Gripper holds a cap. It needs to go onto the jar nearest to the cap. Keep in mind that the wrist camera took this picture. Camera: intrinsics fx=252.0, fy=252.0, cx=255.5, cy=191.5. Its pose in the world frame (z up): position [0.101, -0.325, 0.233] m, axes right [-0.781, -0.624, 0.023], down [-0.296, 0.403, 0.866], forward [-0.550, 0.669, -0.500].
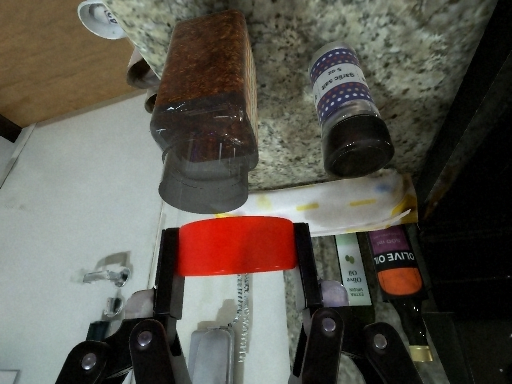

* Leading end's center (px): [237, 226]
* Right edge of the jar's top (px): [248, 198]
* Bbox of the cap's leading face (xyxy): [179, 215, 292, 233]
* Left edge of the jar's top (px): [158, 193]
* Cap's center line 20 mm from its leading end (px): [238, 268]
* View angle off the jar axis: 61°
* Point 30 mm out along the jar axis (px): [200, 246]
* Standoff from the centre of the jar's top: 0.0225 m
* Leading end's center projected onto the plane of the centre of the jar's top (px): [237, 188]

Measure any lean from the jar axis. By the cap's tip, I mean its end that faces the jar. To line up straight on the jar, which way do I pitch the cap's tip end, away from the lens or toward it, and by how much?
Away from the lens, 13°

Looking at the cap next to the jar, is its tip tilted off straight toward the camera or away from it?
Its tip is tilted off toward the camera.

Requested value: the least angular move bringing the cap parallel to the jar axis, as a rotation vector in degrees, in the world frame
[9, 10, 0]

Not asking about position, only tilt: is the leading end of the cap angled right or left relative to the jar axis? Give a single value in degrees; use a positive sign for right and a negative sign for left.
-4

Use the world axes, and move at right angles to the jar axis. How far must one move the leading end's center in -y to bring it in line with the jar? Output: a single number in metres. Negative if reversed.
-0.0185

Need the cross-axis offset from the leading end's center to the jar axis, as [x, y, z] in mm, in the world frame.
[10.1, 18.5, 0.0]

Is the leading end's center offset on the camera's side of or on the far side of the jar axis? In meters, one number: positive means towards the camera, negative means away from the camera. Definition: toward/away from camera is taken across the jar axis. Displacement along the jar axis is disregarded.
0.0109

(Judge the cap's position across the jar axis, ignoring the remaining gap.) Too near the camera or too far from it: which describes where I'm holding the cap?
Too near the camera.

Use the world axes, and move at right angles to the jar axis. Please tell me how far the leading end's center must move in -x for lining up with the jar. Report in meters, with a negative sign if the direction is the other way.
-0.0101
